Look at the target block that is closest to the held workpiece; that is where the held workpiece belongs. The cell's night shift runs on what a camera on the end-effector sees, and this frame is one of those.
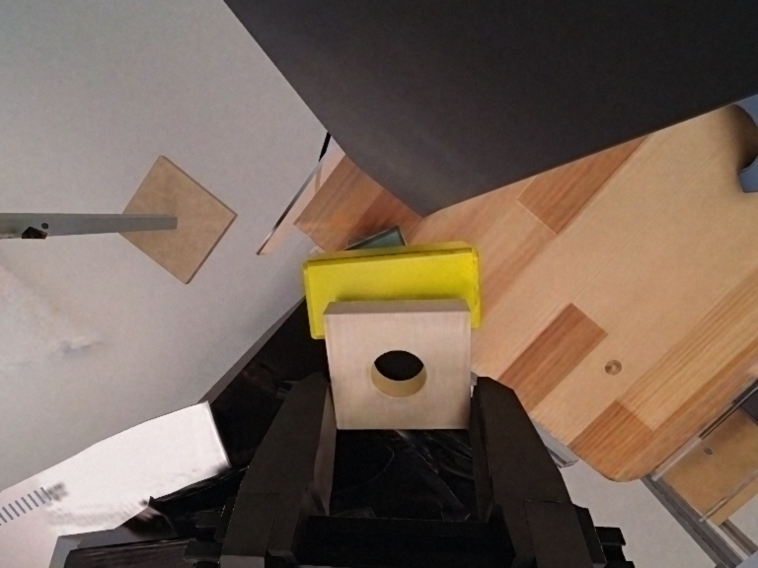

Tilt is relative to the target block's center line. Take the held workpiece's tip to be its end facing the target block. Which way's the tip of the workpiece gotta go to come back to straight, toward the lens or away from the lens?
Away

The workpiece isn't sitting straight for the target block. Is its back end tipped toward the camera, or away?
Away

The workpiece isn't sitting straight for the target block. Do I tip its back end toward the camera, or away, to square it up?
Toward

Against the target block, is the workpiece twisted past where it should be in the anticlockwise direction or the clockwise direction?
clockwise

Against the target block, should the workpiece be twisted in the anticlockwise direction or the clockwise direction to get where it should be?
anticlockwise

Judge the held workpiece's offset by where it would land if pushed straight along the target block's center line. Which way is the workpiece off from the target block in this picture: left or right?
right

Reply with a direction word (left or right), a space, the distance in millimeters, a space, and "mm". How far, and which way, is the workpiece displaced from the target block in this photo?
right 4 mm

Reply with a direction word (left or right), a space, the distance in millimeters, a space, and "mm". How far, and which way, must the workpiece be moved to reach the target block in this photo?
left 4 mm

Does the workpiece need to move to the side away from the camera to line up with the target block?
No
